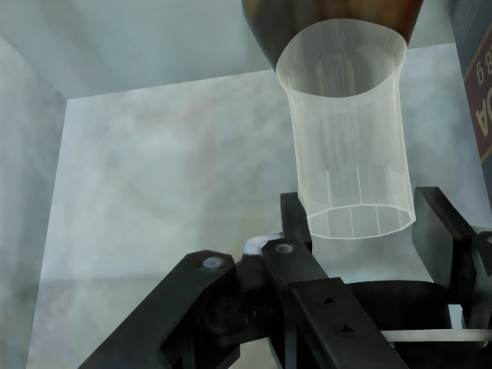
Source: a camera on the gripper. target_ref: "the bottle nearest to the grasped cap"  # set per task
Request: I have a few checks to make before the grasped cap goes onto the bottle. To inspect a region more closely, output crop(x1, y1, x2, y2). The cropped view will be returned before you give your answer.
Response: crop(240, 100, 490, 350)
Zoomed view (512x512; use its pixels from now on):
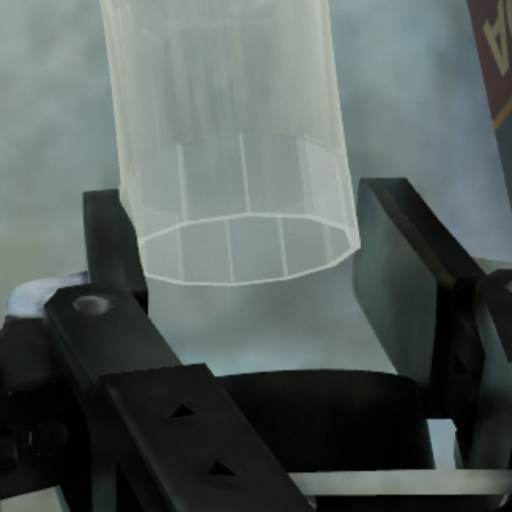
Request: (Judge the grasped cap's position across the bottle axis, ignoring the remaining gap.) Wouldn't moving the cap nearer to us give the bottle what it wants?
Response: Yes
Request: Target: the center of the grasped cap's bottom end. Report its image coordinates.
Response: [272, 397]
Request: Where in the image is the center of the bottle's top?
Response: [239, 253]
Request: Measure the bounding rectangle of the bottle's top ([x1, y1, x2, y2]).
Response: [123, 214, 360, 285]
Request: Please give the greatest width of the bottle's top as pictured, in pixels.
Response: 238
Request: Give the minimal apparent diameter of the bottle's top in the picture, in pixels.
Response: 70
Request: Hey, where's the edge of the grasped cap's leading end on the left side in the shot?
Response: [131, 405]
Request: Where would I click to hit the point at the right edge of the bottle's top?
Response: [361, 243]
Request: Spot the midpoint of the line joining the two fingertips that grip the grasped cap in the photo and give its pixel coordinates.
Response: [238, 237]
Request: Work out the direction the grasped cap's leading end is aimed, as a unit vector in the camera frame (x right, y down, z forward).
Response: [-0.02, -0.93, 0.38]
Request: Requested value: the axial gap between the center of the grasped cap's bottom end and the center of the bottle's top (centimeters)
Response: 2.1
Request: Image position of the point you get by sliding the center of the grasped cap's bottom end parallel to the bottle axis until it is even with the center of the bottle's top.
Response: [257, 257]
